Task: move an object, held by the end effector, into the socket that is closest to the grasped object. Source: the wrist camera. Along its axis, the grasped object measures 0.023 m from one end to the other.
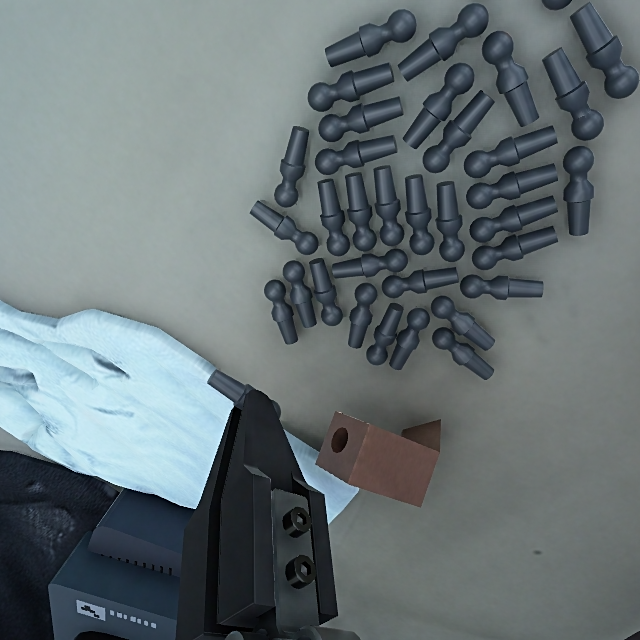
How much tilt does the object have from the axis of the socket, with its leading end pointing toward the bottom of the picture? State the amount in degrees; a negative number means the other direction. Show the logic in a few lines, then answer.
Leading end at (278, 418)
20 mm back along its center line: (221, 382)
If it were straight, that would be at (217, 396)
The difference has a component of 14.3 px toward the top of the picture
At about 3.73 px/mm, that's 14.3 / 3.73 = 3.8 mm
Its tail end leans asin(3.8 / 20) = 11° that way, so its leading end points toward the bottom of the picture
So: 11
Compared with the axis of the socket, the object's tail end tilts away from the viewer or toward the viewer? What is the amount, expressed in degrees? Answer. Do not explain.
away, 10°
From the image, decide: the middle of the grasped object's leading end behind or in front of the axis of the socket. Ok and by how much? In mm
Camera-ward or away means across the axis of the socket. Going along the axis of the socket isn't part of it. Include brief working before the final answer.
Leading end at (278, 418), socket at (339, 440)
Gap along the axis ≈ 24.5 mm
Pushed straight in, it lands at (343, 442)
Its miss has a component of 4.5 px toward the viewer
Scale that way ≈ 1.9 px/mm
Offset = 4.5 / 1.9 = 2.4 mm
So: in front, 2.4 mm
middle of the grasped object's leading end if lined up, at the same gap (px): (275, 416)
